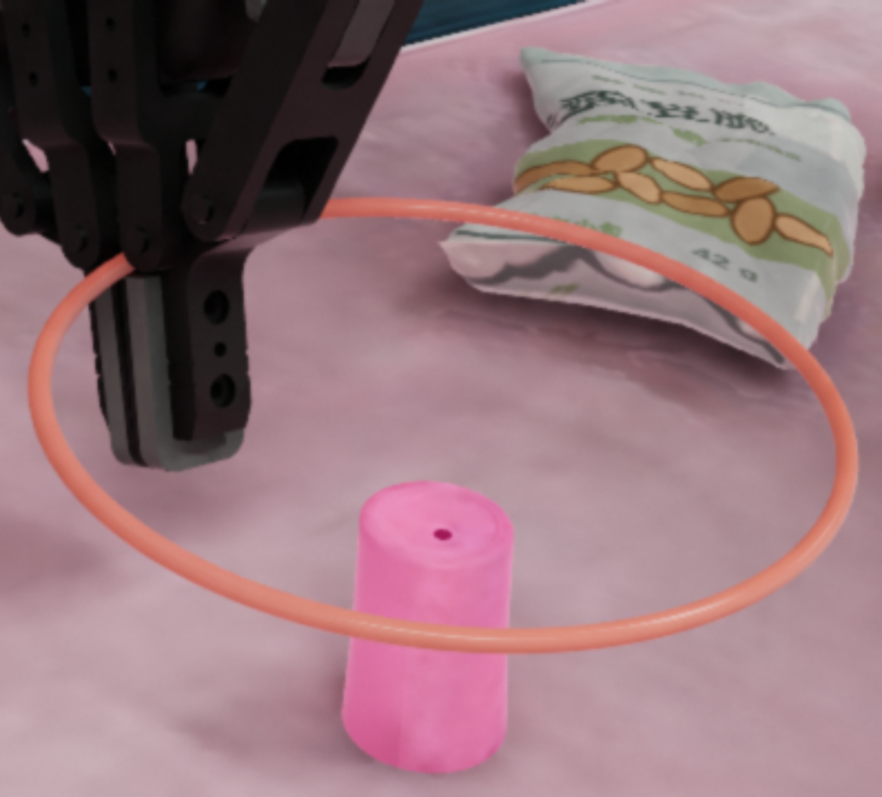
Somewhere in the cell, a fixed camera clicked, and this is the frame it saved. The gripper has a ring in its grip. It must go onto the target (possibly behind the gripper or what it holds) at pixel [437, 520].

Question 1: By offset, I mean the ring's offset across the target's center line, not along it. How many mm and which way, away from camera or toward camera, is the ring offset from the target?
8 mm away from the camera.
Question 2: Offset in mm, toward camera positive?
-8 mm
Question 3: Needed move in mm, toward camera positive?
8 mm
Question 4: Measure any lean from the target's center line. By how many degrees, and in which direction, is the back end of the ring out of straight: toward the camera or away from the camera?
3°, toward the camera
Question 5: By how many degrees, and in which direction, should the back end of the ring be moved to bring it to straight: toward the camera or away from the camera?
3°, away from the camera
